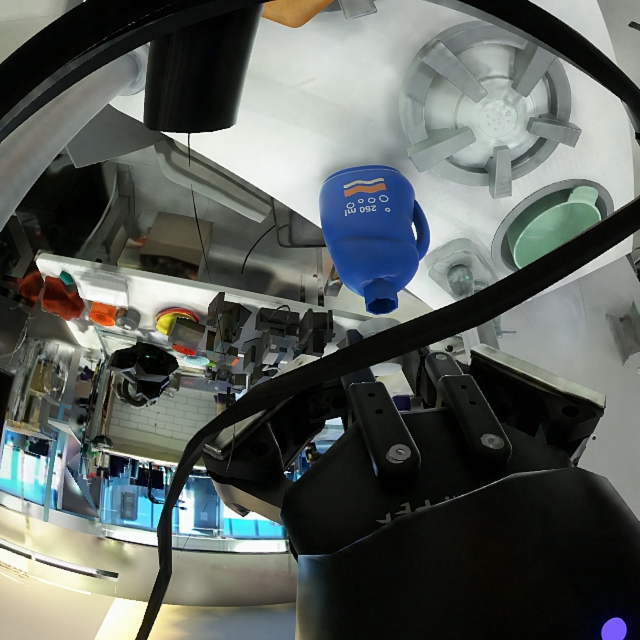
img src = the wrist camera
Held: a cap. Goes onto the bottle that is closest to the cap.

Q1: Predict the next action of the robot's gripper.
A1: Move the cap 3.0 mm right and 4.3 mm farther from the camera. Then slide it straight on.
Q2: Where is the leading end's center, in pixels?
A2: (379,328)
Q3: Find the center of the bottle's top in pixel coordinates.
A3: (382,306)
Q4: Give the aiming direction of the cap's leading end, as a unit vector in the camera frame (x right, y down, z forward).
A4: [-0.02, -0.87, 0.49]
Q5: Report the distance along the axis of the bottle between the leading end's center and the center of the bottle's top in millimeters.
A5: 16.1 mm
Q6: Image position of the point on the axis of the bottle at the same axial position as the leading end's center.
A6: (385,331)
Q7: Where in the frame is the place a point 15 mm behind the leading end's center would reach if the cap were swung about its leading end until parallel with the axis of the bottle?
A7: (382,354)
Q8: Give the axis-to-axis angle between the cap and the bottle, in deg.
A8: 0
